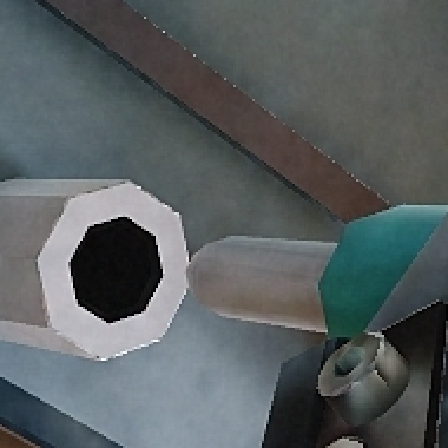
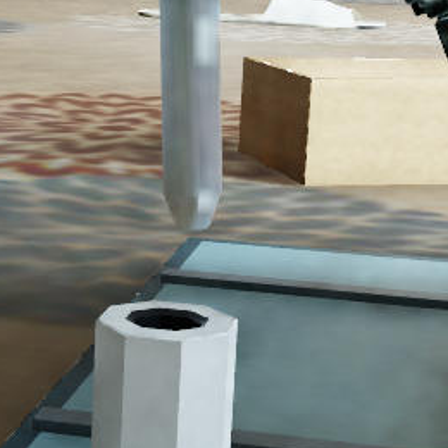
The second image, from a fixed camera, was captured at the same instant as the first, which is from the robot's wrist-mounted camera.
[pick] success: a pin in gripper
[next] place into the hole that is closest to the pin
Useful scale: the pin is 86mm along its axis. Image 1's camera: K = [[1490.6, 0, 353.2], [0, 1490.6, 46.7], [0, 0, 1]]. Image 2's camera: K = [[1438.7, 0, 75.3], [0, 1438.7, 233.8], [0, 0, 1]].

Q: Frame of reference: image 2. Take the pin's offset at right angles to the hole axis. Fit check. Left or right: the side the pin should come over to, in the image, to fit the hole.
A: Left
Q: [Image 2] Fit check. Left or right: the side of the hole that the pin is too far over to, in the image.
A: Right
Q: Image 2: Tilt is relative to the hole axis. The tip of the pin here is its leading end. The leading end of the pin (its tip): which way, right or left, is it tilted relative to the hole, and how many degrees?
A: Right, 4°
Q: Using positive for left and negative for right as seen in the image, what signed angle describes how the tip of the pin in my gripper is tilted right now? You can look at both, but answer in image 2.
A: -4°
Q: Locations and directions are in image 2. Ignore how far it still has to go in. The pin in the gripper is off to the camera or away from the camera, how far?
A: Away from the camera, 2 mm.
